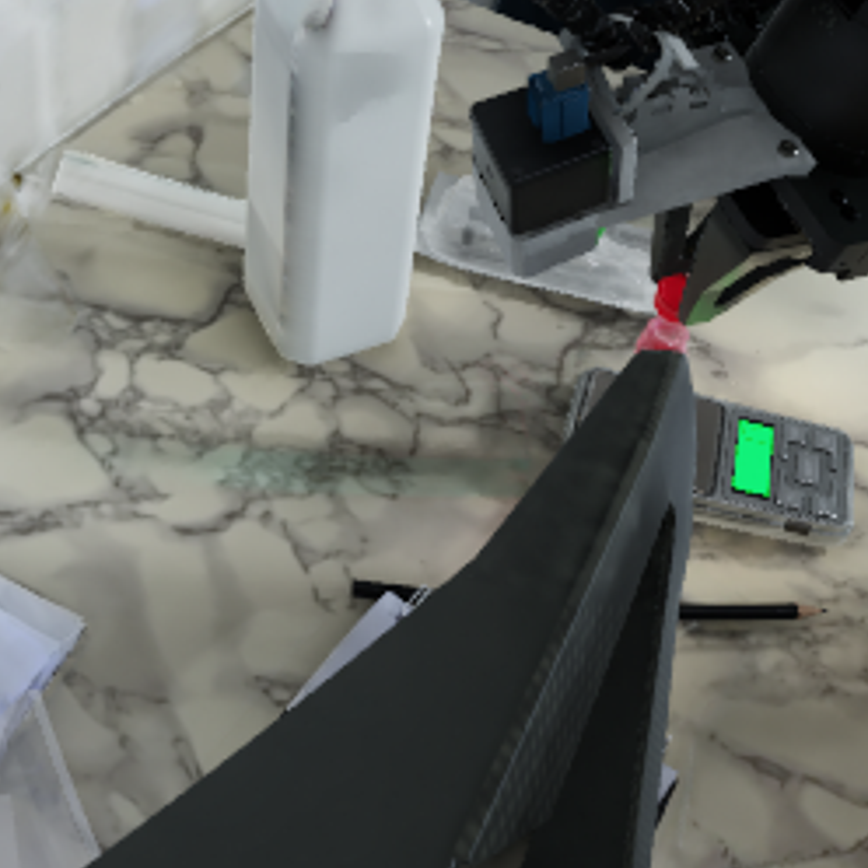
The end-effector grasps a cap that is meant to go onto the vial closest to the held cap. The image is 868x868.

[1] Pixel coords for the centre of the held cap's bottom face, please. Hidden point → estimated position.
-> [673, 306]

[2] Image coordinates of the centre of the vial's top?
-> [668, 329]

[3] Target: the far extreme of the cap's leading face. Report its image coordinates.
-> [678, 291]

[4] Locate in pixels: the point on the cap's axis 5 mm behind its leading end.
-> [677, 298]

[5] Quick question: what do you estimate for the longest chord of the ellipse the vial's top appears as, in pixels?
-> 43 px

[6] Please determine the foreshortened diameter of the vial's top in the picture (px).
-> 28 px

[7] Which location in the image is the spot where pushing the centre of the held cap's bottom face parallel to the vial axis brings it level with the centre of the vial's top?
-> [670, 313]

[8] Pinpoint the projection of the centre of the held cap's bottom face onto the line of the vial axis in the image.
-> [670, 322]

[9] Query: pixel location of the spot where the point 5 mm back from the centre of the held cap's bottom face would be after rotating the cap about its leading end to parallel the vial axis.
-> [676, 296]

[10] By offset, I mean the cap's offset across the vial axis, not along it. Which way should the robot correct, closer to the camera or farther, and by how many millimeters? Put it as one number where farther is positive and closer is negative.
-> -9 mm

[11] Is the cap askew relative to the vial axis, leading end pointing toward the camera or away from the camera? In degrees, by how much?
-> Away, 9°

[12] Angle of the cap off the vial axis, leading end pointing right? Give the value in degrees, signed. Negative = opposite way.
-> -9
